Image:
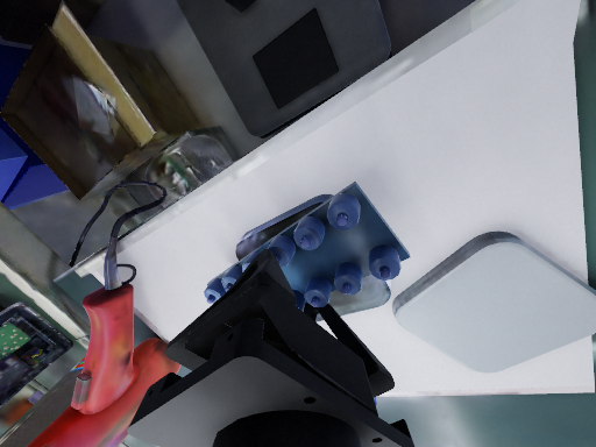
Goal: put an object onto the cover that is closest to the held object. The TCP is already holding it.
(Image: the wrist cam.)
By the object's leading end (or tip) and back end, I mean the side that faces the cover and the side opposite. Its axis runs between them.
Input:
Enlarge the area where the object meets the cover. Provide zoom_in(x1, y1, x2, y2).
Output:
zoom_in(150, 40, 460, 350)
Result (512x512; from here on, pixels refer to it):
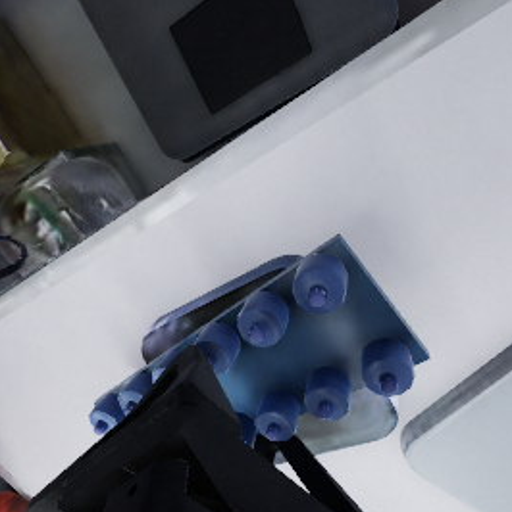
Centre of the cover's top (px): (263, 387)
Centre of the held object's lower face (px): (233, 378)
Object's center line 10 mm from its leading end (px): (227, 391)
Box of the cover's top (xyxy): [126, 253, 410, 476]
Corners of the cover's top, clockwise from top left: (126, 343), (306, 253), (410, 434), (235, 476)
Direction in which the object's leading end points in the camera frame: [0.26, -0.46, 0.85]
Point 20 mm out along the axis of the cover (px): (256, 412)
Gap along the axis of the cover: 16.4 mm
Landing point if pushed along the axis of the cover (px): (241, 358)
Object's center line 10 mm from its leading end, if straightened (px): (228, 391)

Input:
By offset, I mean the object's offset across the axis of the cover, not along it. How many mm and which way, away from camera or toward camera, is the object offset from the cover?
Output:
13.7 mm toward the camera.

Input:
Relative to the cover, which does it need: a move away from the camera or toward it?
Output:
away

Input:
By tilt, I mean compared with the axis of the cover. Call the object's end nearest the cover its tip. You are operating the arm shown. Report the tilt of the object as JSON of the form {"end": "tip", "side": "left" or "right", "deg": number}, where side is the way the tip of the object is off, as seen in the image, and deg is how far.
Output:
{"end": "tip", "side": "right", "deg": 2}

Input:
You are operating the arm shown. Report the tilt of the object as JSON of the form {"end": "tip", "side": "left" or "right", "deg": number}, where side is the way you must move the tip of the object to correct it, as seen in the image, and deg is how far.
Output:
{"end": "tip", "side": "left", "deg": 2}

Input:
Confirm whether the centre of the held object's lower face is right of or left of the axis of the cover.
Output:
Left

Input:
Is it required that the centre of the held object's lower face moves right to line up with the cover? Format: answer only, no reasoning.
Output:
Yes

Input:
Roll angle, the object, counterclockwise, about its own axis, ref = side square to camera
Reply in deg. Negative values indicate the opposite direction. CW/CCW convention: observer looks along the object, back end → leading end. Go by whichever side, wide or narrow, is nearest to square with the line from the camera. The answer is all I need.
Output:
-29

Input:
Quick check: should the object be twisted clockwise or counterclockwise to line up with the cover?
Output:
clockwise

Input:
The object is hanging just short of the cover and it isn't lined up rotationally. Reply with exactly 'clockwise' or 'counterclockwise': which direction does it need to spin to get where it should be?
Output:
clockwise

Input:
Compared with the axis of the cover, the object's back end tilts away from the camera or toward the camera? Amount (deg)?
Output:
1° away
